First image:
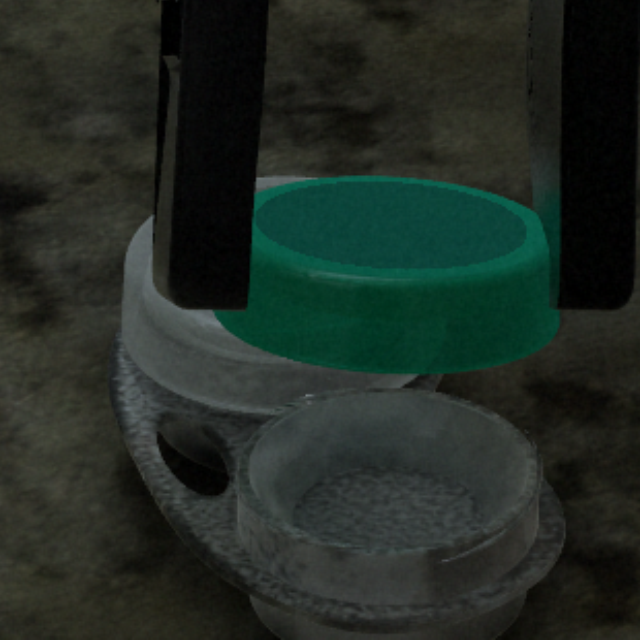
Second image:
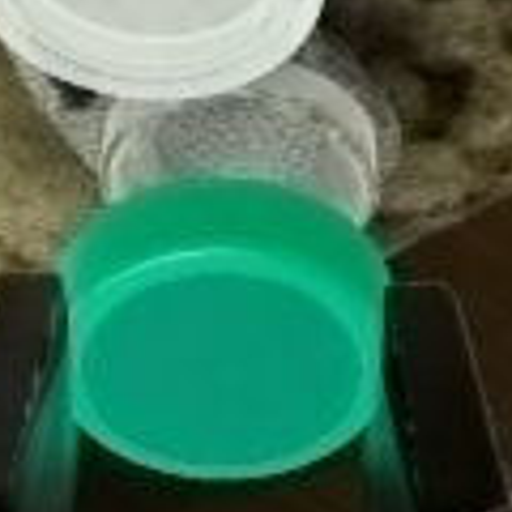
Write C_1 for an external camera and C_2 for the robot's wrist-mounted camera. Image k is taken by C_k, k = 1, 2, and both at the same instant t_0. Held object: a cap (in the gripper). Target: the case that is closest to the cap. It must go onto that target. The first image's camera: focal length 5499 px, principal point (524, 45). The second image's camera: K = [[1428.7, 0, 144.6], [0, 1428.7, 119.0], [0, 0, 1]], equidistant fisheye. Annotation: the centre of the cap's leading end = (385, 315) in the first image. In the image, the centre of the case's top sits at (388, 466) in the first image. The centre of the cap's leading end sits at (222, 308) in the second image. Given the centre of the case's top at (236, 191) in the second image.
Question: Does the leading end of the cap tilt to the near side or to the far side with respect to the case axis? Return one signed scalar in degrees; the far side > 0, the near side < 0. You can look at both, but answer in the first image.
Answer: -12
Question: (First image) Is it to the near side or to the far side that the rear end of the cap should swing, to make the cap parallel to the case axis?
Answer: Near side
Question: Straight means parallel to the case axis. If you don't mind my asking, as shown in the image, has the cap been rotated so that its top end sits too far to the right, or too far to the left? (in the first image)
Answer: Its top end sits 3° too far to the right.
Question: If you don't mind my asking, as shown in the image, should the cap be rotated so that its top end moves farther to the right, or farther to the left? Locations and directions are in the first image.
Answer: Its top end should move 3° farther to the left.
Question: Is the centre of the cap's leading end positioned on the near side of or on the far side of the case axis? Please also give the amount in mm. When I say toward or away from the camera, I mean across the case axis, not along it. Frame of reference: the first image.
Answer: Far side, 2 mm
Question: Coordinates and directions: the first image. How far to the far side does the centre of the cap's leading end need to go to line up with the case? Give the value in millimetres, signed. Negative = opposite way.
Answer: -2
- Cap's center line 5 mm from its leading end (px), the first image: (389, 262)
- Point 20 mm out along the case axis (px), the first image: (389, 278)
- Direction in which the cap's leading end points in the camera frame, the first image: [-0.06, 0.96, 0.29]
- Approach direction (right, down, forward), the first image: [-0.02, 0.87, 0.48]
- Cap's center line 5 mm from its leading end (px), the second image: (221, 347)
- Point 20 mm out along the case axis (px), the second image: (219, 363)
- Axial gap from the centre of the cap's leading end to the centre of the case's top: 15 mm
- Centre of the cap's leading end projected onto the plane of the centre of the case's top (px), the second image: (235, 180)
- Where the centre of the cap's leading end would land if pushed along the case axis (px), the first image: (385, 456)
